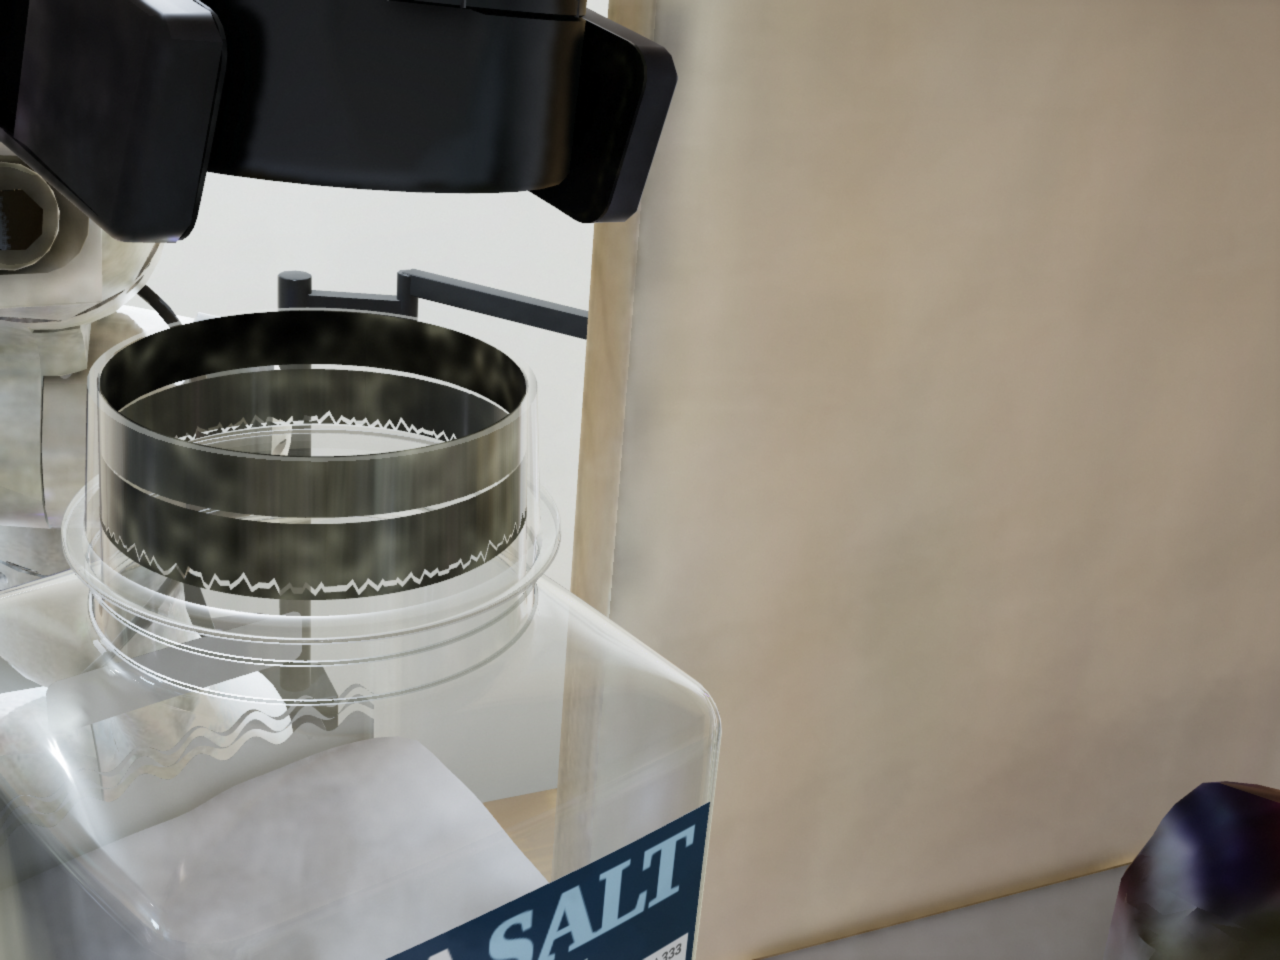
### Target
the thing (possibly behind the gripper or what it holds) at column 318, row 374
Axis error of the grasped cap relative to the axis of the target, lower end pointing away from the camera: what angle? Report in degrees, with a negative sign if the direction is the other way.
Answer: -5

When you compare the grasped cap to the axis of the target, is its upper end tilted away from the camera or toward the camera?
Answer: away

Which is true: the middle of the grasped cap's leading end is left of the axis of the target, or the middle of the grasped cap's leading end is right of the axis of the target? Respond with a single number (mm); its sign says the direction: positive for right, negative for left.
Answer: 0.5

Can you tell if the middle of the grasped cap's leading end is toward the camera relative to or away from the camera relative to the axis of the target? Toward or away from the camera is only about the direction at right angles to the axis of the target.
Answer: away

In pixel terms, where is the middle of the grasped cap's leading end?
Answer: [322, 150]

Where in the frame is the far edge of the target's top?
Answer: [318, 306]

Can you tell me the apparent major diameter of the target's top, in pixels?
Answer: 454 px

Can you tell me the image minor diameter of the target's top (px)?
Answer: 156 px

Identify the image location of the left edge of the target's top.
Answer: [85, 371]

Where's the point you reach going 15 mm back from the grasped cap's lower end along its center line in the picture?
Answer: [330, 9]

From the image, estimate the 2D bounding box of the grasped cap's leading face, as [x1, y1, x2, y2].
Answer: [60, 113, 566, 194]

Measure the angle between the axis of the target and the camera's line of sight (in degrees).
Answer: 70°

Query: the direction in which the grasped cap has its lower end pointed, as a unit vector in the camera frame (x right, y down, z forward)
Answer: [-0.12, 0.95, 0.30]

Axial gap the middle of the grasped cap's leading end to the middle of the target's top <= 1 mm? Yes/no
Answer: no

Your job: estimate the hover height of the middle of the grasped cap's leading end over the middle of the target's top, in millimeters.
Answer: 22.8 mm

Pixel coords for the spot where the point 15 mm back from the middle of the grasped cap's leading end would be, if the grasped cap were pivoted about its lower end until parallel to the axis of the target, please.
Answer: [322, 9]

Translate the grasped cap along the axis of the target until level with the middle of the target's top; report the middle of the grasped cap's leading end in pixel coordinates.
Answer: [322, 345]

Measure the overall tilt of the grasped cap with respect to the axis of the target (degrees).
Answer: 6°
